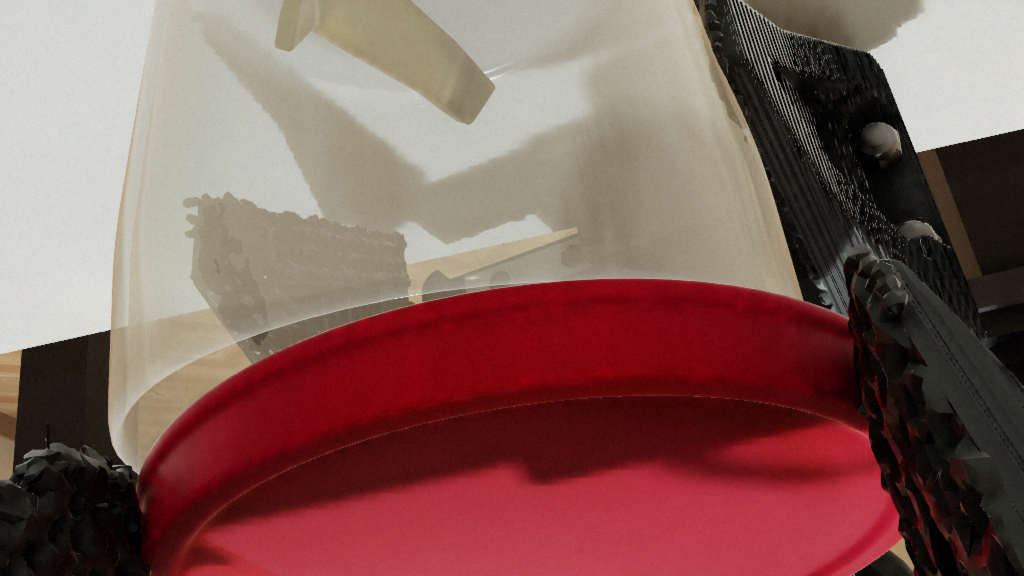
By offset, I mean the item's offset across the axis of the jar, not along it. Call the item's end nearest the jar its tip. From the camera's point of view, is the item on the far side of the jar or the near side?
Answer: The far side

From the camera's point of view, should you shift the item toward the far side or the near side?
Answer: The near side

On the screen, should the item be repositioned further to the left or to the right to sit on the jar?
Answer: It should be repositioned further to the left.

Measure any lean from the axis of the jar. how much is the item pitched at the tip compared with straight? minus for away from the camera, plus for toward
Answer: -10°

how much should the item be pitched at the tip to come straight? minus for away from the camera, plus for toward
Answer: +10°
